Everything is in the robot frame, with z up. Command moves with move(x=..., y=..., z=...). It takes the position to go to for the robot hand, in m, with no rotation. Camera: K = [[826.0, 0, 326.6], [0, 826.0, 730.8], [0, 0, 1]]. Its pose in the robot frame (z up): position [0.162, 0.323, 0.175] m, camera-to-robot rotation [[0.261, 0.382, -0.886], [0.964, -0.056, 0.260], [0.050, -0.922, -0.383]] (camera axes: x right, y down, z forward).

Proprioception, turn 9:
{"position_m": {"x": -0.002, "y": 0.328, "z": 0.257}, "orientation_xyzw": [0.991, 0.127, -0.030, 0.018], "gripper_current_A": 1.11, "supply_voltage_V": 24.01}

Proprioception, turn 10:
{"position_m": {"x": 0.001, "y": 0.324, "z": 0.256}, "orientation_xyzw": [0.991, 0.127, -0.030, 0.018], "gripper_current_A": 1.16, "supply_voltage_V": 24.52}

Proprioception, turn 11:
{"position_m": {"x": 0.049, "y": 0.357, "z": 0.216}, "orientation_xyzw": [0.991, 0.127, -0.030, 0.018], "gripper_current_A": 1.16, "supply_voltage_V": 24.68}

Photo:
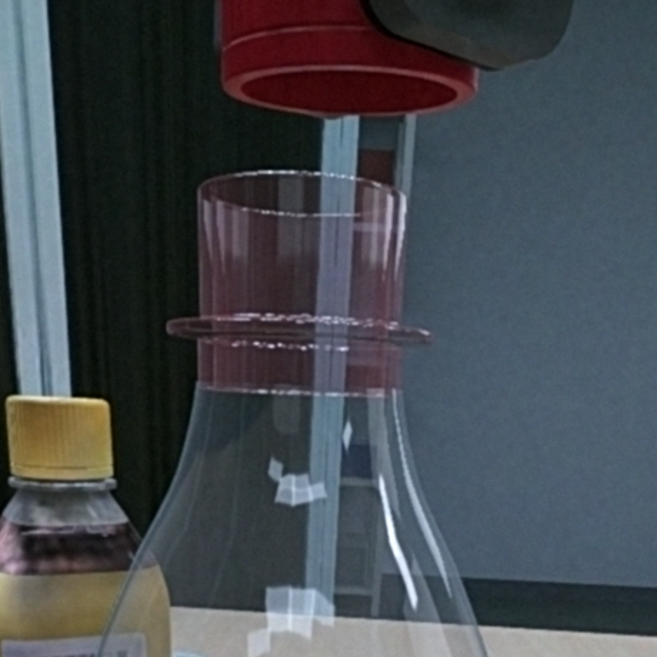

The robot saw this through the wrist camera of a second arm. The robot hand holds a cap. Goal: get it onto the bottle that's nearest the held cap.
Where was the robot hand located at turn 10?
{"x": 0.001, "y": 0.324, "z": 0.256}
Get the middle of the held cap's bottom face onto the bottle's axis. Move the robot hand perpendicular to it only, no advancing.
move(x=0.051, y=0.352, z=0.216)
